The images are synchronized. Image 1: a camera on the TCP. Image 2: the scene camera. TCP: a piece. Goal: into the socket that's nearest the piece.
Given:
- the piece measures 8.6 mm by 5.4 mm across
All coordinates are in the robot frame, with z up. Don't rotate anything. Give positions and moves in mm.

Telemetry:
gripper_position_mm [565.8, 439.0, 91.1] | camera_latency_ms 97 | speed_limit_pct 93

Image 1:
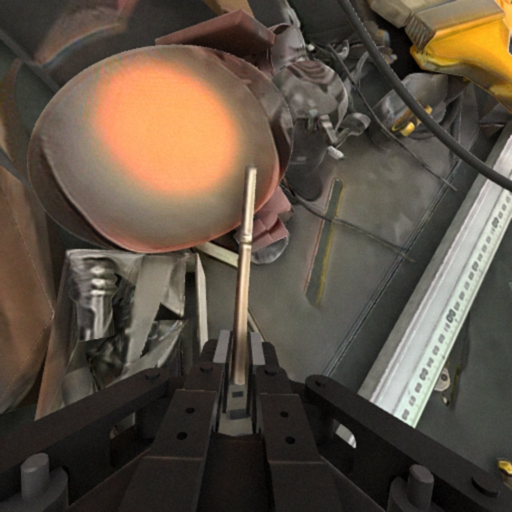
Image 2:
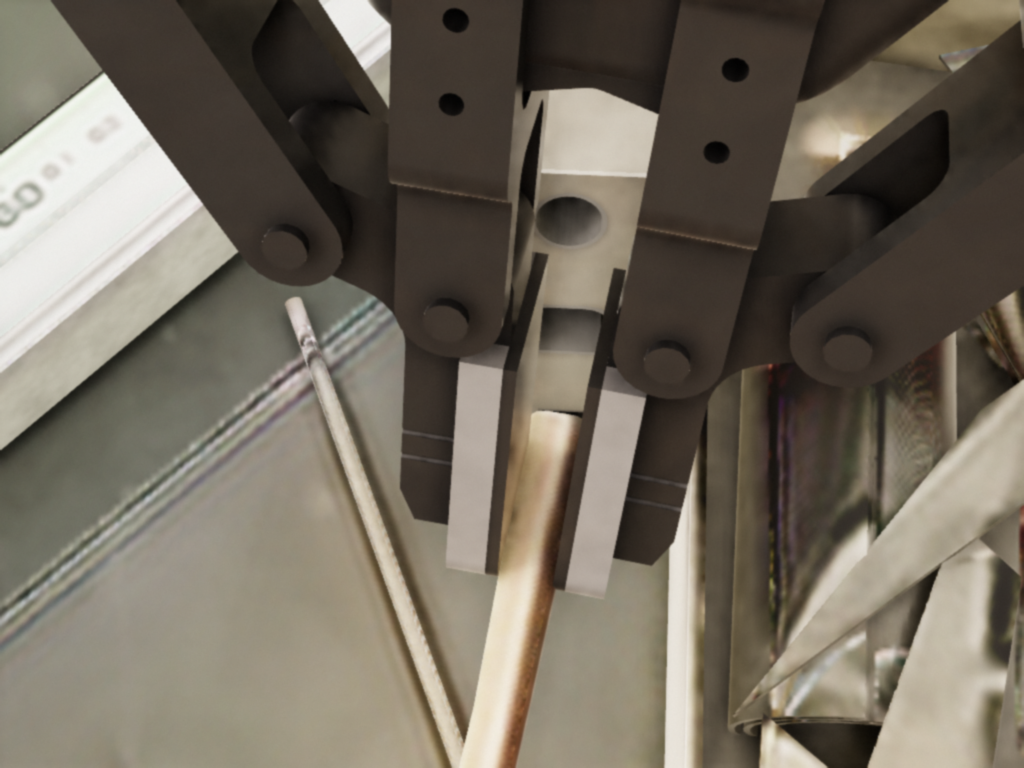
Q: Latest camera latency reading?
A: 97 ms
